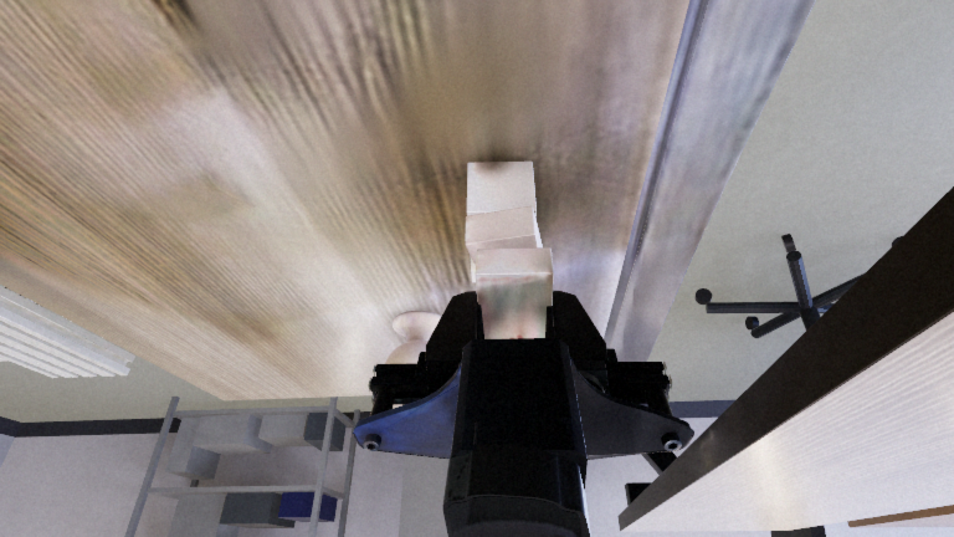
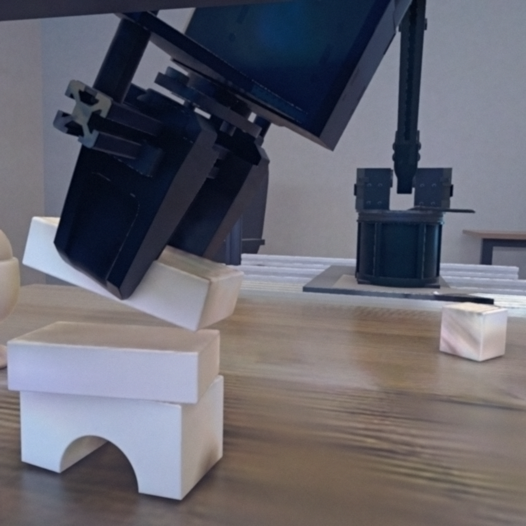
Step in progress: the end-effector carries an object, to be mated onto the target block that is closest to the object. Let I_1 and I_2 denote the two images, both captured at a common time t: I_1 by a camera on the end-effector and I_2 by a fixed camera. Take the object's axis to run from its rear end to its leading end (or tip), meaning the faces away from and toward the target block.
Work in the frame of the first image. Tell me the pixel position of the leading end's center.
[515, 300]
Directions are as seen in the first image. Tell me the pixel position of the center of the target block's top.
[512, 276]
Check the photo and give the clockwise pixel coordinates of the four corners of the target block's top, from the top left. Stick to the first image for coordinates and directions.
[463, 244], [535, 234], [552, 302], [494, 309]
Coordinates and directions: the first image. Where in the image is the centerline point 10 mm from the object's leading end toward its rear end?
[515, 318]
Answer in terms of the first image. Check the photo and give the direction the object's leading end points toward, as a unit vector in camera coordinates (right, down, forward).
[0.05, -0.68, 0.73]
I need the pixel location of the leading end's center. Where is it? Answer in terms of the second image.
[130, 291]
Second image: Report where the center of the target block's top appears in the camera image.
[119, 334]
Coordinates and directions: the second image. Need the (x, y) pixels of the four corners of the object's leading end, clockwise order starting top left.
[20, 264], [82, 258], [232, 315], [195, 333]
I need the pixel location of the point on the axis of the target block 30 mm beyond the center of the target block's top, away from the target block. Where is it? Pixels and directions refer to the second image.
[119, 240]
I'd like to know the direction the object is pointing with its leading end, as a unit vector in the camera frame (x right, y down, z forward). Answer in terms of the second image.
[-0.28, 0.95, 0.15]
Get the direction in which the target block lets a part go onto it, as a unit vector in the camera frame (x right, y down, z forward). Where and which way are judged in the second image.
[-0.02, 0.99, 0.10]
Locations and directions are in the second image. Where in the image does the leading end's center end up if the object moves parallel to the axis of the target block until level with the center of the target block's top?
[130, 336]
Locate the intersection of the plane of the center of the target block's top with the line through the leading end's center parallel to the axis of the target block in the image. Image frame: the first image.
[513, 271]
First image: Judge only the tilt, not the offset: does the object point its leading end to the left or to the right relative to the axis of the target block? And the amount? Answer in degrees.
1° right
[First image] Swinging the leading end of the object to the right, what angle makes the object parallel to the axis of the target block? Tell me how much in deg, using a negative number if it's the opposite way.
-1
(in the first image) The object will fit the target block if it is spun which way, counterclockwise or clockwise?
counterclockwise
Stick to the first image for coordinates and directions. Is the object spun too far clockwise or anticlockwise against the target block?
clockwise
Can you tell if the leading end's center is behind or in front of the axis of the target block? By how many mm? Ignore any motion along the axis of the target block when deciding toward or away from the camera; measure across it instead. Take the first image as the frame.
4.4 mm in front
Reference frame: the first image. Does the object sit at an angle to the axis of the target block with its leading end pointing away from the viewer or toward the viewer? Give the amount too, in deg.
15° away
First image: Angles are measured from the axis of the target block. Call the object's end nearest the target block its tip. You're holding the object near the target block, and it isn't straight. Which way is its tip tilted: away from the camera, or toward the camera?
away
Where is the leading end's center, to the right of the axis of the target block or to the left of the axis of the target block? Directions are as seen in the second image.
Right
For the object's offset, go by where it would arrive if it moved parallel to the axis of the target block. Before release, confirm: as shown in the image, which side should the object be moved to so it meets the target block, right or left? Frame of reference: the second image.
Left
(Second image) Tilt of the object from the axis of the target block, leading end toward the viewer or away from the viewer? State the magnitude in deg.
7° away
